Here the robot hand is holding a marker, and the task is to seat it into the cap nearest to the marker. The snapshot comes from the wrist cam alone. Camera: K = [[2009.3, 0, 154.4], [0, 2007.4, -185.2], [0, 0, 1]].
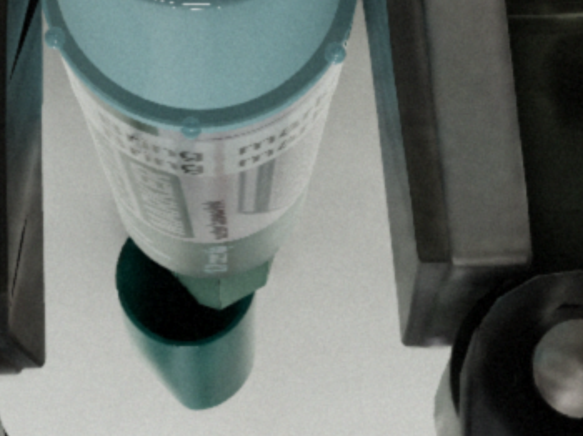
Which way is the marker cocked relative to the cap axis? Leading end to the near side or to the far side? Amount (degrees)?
far side, 9 deg
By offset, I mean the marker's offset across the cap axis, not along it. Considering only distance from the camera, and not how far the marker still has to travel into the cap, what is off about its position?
It is too close to the camera
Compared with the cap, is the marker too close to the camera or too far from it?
Too close
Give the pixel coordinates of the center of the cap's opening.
[186, 275]
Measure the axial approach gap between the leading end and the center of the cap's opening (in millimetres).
20 mm
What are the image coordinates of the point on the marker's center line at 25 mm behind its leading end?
[210, 194]
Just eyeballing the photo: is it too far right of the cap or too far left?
It's too far right.
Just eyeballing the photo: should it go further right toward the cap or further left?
It should go further left.
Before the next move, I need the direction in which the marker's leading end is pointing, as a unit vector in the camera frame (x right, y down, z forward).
[0.04, 0.39, 0.92]
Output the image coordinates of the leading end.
[213, 241]
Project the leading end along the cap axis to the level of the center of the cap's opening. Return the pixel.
[215, 297]
